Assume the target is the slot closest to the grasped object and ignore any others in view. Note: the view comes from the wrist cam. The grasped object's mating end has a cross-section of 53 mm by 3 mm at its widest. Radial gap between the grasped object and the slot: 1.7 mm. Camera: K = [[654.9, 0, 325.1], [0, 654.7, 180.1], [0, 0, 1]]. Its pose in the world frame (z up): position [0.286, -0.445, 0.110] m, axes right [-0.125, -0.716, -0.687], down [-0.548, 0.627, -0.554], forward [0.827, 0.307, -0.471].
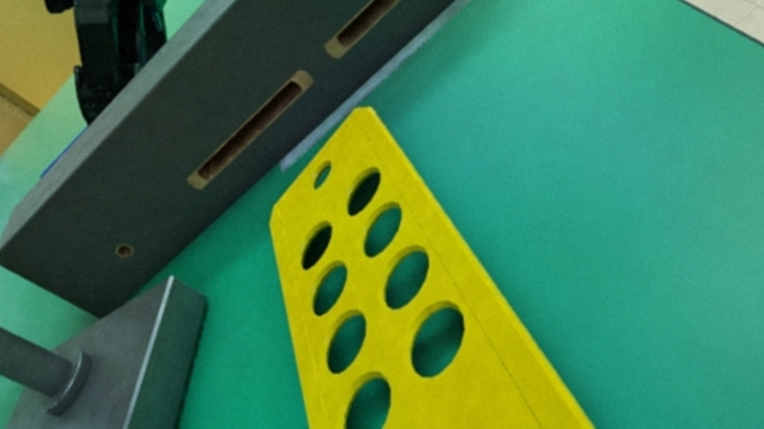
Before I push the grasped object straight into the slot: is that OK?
Not yet. Tilt the grasped object's tail end 3 deg left and 7 deg away from the camera, pivoting on its leading end. Turn it 6 deg clockwise, as seen from its tail end. Move the grasped object 23 mm left and 8 mm away from the camera. Then slide it straight in.
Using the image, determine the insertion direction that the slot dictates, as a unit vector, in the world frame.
[1.00, 0.00, 0.00]
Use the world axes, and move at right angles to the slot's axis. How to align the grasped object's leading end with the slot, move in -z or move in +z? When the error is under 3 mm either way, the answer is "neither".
+z
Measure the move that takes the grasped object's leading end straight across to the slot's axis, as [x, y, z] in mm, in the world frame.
[0.0, 23.2, 8.5]
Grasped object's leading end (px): (316, 159)
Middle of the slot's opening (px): (248, 132)
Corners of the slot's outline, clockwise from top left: (195, 172), (292, 79), (304, 89), (207, 181)
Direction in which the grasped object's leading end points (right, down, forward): [-0.17, -0.44, 0.88]
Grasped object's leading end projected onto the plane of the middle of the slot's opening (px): (304, 106)
